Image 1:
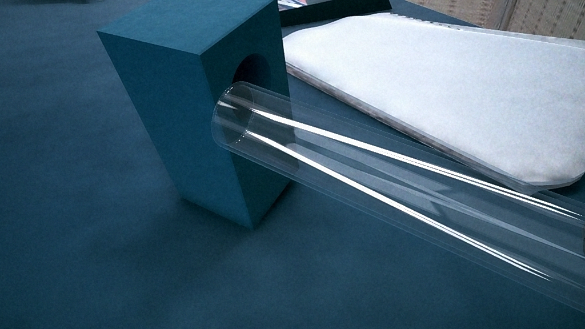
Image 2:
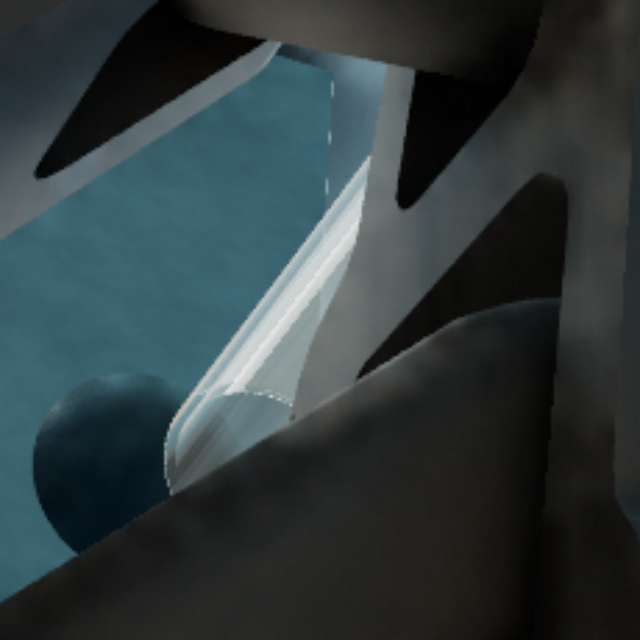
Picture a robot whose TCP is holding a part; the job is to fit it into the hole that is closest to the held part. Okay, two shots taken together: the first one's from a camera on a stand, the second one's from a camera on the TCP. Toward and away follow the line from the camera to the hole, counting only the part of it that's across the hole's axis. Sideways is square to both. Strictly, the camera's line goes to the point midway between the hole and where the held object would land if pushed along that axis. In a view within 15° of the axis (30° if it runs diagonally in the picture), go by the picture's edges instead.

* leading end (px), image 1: (233, 114)
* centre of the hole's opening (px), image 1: (252, 88)
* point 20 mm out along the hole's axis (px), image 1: (311, 103)
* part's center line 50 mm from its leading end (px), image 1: (403, 184)
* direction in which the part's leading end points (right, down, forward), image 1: [-0.85, -0.37, 0.37]
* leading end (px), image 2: (262, 476)
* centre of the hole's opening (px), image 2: (144, 474)
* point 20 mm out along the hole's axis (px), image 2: (234, 359)
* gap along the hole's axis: 0.8 mm
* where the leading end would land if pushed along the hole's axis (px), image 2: (259, 480)
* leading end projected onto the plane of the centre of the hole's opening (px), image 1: (231, 114)

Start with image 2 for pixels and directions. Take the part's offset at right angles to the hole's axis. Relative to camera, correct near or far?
Near

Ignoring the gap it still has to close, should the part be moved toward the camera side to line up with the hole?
Yes

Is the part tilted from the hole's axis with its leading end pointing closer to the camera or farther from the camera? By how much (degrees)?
closer, 5°

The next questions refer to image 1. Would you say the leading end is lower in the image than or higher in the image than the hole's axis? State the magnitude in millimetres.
lower, 8.8 mm

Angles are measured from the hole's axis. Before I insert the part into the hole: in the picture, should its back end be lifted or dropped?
Lifted

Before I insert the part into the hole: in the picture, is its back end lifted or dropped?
Dropped
